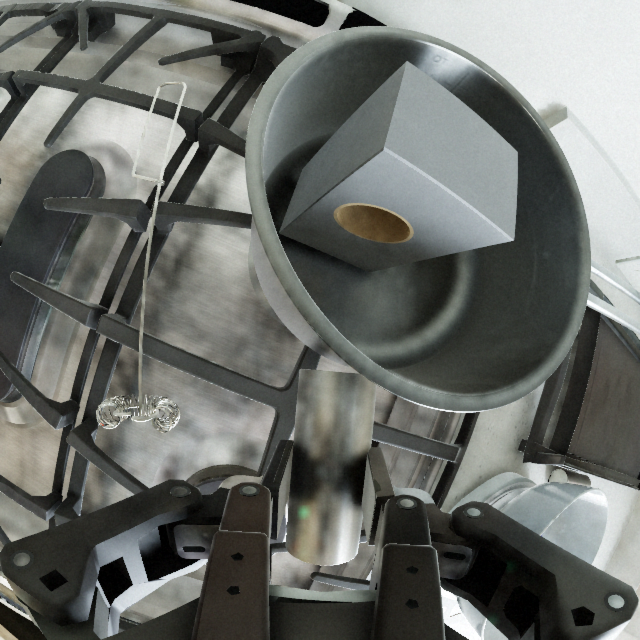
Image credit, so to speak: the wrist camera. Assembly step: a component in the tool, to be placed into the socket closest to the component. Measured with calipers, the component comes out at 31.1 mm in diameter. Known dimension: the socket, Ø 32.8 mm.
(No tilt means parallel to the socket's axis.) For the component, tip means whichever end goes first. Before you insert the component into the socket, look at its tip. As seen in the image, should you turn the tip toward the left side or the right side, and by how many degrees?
The right side, 12 degrees
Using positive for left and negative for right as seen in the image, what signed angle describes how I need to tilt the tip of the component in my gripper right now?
-12°
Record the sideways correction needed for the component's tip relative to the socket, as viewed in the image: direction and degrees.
Right, 12°
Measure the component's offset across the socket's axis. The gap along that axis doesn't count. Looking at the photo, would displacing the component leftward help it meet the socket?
Yes
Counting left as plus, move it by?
2.6 mm
